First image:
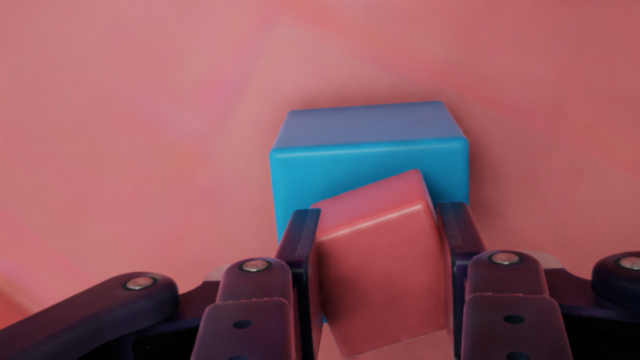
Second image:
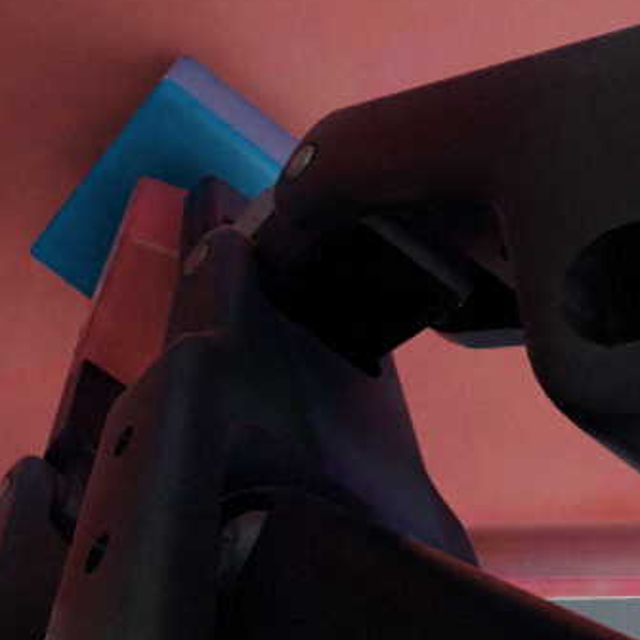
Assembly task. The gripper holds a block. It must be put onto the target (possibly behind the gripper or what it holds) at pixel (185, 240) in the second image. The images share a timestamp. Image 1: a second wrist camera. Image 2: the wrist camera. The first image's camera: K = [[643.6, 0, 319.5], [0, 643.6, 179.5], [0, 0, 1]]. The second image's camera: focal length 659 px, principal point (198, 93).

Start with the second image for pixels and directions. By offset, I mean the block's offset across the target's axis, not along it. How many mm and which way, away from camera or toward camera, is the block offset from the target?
2.8 mm away from the camera.

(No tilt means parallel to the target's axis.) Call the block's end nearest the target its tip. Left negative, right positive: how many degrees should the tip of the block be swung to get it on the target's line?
4.8°

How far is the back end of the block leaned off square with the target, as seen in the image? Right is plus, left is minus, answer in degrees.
4.8°

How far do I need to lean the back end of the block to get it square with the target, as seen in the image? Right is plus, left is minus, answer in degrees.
-4.8°

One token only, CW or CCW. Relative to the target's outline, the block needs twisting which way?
CW

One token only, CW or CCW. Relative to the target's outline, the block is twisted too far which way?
CCW
